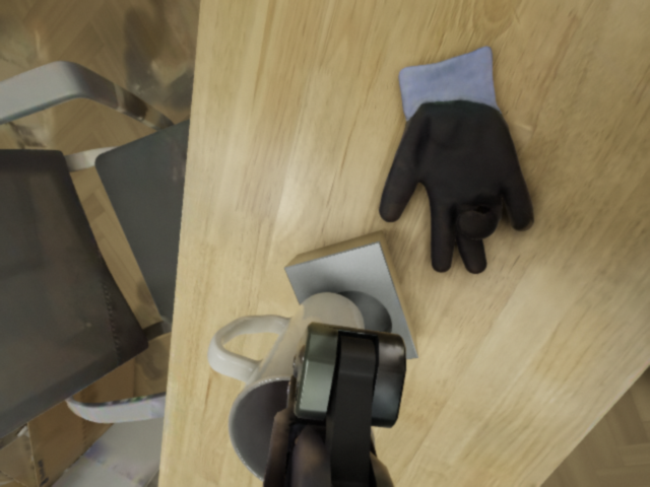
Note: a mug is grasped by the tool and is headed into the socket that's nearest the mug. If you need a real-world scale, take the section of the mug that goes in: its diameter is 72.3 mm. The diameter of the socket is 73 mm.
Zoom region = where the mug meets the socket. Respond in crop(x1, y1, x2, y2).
crop(260, 230, 480, 450)
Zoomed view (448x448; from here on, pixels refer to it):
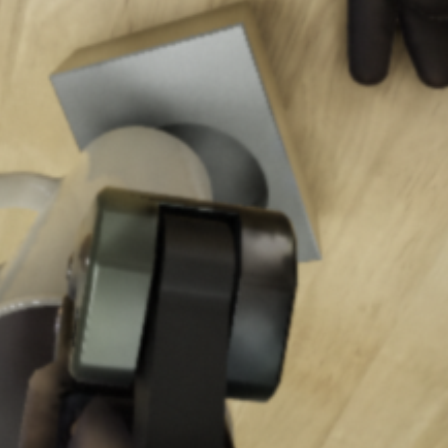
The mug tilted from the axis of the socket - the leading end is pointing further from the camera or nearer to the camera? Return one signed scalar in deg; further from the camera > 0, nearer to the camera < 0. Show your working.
If it were straight, the mug would be seen about 36° from end-on
It's seen about 31° from end-on
Its rear end leans 36 - 31 = 5° nearer to the camera, so its leading end points further from the camera
So: 5
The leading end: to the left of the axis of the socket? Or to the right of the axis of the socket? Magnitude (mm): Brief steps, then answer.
Leading end at [140, 190], socket at [192, 189]
Gap along the axis ≈ 10.9 mm
Pushed straight in, it lands at [145, 178]
Its miss has a component of 48.3 px to the left
Scale that way ≈ 2.02 px/mm
Offset = 48.3 / 2.02 = 23.9 mm
So: left, 23.9 mm
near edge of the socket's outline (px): [215, 128]
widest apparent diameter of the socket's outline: 149 px
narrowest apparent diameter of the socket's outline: 124 px
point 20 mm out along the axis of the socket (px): [186, 213]
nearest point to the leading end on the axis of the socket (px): [189, 202]
